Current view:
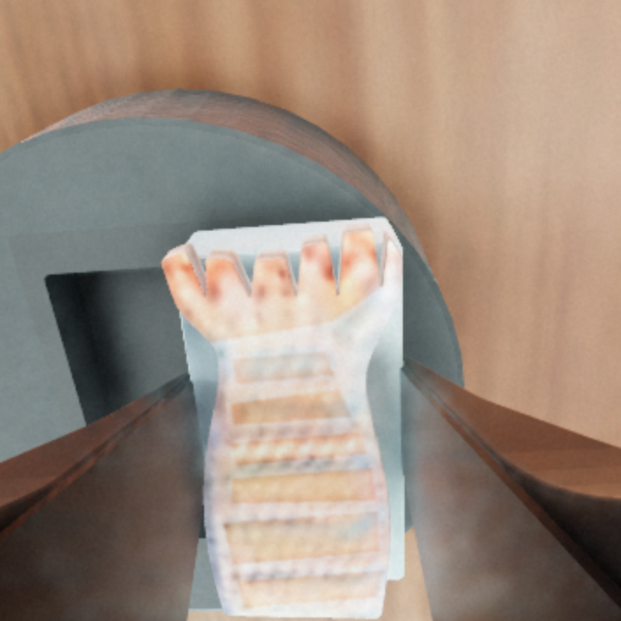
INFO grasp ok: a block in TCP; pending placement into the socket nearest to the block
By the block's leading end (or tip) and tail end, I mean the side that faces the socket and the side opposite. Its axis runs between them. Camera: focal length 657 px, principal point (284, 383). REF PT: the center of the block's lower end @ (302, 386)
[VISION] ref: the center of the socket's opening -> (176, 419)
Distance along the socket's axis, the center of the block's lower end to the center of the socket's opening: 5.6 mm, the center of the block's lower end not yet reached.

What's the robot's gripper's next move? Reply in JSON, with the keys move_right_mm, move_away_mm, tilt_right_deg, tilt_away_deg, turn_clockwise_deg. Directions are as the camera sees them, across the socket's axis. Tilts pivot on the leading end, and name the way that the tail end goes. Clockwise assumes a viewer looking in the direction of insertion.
{"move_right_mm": -25.4, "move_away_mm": 18.1, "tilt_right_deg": 1, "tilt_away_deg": 6, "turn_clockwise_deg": 0}
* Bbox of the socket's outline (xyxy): [42, 260, 282, 541]
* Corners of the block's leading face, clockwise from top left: (192, 230), (387, 215), (392, 515), (233, 522)
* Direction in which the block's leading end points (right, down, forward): [0.04, -0.42, 0.91]
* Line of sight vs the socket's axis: 36°
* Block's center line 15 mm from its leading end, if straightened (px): (301, 427)
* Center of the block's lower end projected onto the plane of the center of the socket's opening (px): (302, 372)
